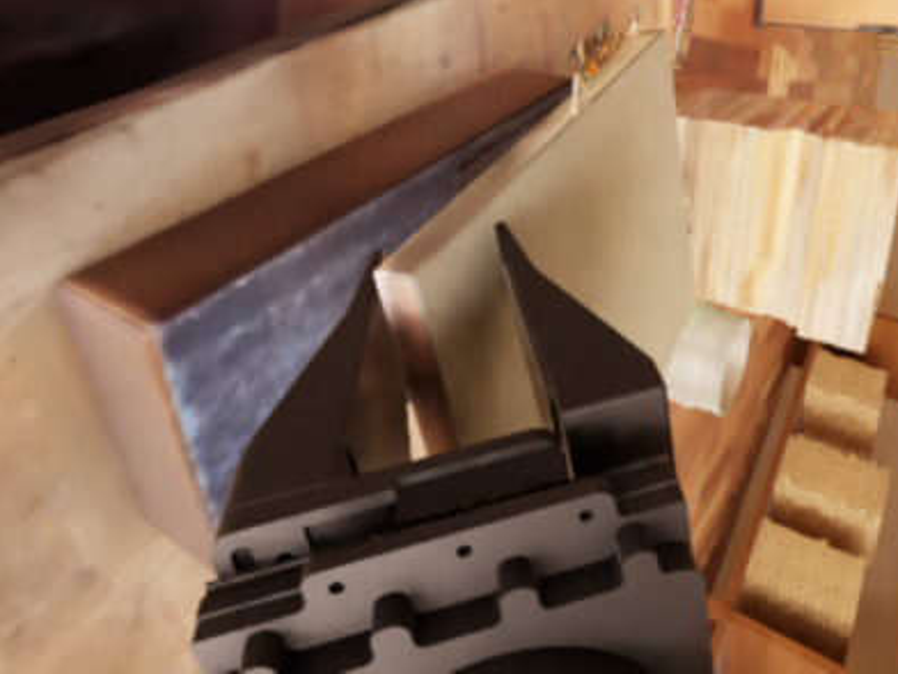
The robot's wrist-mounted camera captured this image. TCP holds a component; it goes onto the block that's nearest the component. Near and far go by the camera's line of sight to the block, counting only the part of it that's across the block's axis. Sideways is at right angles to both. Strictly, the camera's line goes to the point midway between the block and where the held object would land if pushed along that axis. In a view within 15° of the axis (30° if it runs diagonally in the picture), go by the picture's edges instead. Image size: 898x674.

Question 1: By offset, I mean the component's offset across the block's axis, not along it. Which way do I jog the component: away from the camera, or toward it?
toward

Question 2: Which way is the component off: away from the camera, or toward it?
away

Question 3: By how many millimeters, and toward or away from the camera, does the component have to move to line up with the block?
23.4 mm toward the camera.

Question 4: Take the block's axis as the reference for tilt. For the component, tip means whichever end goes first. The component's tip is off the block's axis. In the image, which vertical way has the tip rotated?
Down

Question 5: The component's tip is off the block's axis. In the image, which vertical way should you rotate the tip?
Up

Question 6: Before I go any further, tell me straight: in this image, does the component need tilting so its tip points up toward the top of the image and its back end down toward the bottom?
Yes

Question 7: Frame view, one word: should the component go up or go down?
down

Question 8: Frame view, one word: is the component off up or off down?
up

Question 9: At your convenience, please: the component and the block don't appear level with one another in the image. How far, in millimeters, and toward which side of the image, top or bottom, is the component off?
Toward the top, 10.1 mm
